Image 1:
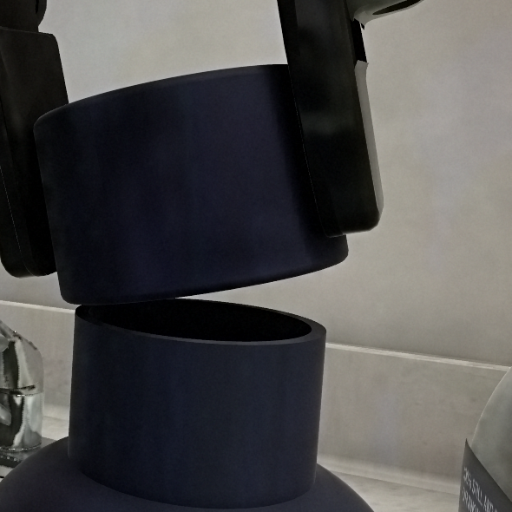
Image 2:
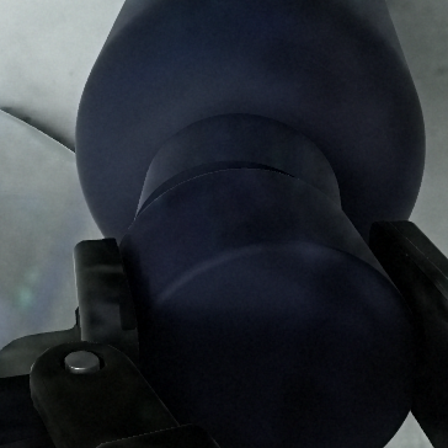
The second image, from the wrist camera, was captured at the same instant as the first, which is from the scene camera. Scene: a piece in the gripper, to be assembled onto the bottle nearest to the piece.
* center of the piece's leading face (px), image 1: (201, 279)
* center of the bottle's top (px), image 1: (197, 317)
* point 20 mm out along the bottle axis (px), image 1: (206, 182)
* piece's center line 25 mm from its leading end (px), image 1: (174, 114)
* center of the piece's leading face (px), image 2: (235, 283)
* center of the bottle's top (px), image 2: (235, 257)
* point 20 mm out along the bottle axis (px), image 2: (230, 322)
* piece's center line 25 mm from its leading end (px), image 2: (269, 368)
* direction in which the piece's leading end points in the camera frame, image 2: [0.01, -0.32, 0.95]
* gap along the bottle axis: 0.005 m
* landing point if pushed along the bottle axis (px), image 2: (236, 267)
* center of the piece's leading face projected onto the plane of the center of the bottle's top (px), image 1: (199, 315)
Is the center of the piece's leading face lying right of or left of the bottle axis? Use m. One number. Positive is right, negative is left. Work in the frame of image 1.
0.000
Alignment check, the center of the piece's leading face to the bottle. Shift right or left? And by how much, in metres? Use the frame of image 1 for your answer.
0.000 m
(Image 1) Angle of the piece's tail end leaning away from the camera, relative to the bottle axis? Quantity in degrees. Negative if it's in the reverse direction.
1.8
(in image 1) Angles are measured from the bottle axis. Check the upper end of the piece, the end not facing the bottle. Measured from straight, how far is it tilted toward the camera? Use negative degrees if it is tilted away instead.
-1.8°
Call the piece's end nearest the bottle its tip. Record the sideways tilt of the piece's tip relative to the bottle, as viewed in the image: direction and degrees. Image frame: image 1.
Right, 13.0°
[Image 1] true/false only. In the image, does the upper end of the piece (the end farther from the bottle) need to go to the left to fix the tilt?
false
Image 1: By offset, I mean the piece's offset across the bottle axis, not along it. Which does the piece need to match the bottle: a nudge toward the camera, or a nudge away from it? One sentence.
It needs a nudge toward the camera.
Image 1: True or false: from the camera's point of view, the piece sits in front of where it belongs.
False
